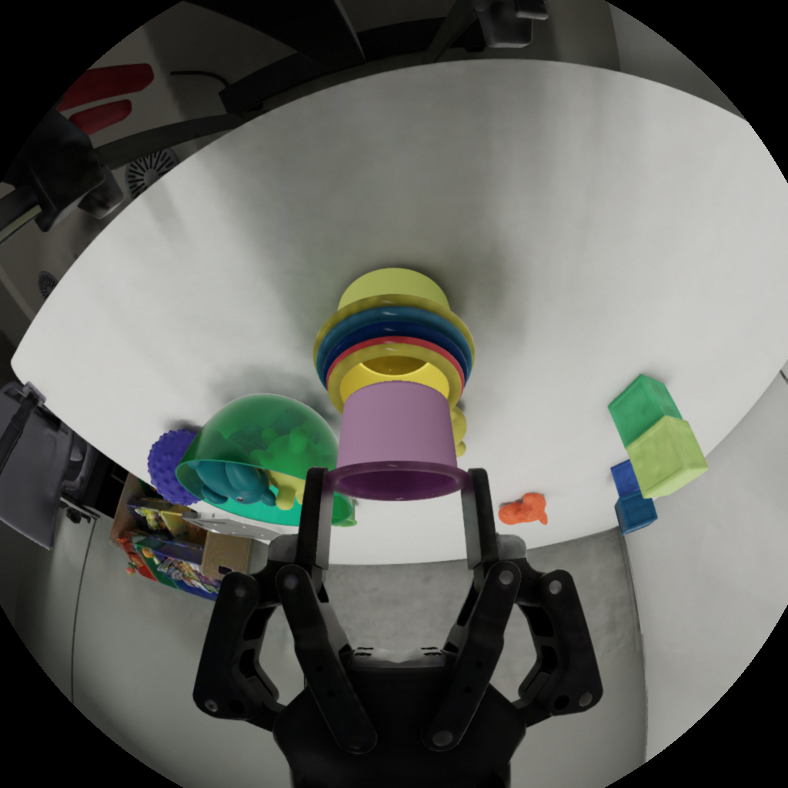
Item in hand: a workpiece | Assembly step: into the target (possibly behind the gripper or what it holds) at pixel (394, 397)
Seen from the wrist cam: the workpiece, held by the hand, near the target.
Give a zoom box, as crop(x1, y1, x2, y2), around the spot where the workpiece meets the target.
crop(270, 280, 540, 550)
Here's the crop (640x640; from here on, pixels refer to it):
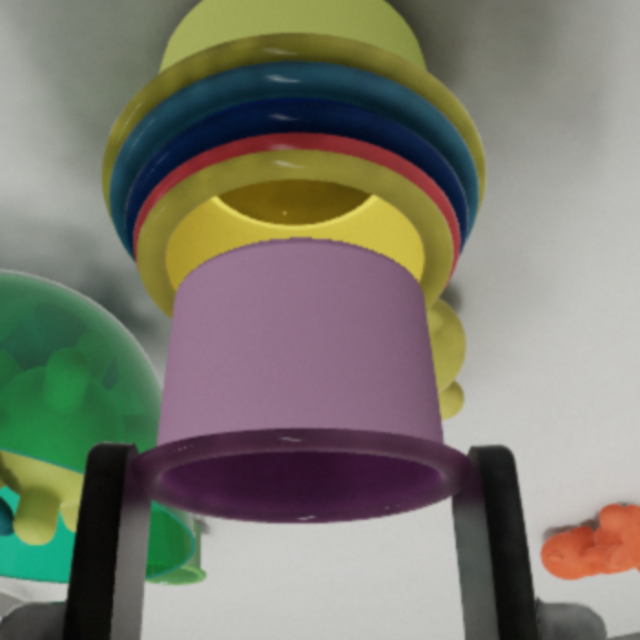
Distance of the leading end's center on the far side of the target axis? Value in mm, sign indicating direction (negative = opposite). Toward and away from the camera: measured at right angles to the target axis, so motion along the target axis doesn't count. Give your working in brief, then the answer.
Leading end at (299, 298), target at (295, 277)
Gap along the axis ≈ 8.6 mm
Pushed straight in, it lands at (298, 263)
Its miss has a component of 13.4 px to the near side
Scale that way ≈ 3.09 px/mm
Offset = 13.4 / 3.09 = 4.3 mm
So: -4.3
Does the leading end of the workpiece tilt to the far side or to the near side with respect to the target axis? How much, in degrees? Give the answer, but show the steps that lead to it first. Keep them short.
If it were straight, the workpiece would be seen about 53° from end-on
It's seen about 61° from end-on
Its back end leans 61 - 53 = 8° to the far side, so its leading end points to the near side
So: 8° to the near side
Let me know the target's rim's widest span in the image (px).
266
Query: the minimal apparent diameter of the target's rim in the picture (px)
168
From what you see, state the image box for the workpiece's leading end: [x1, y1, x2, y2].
[180, 232, 418, 347]
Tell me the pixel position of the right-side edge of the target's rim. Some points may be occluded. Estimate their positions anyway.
(427, 276)
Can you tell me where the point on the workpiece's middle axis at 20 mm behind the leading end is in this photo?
(300, 394)
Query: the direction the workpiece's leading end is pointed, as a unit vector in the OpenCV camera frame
[0.00, -0.86, 0.51]
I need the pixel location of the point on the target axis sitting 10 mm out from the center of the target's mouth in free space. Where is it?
(295, 317)
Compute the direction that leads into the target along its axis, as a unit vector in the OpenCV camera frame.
[0.00, -0.78, 0.63]
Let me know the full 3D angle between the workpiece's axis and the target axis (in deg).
8
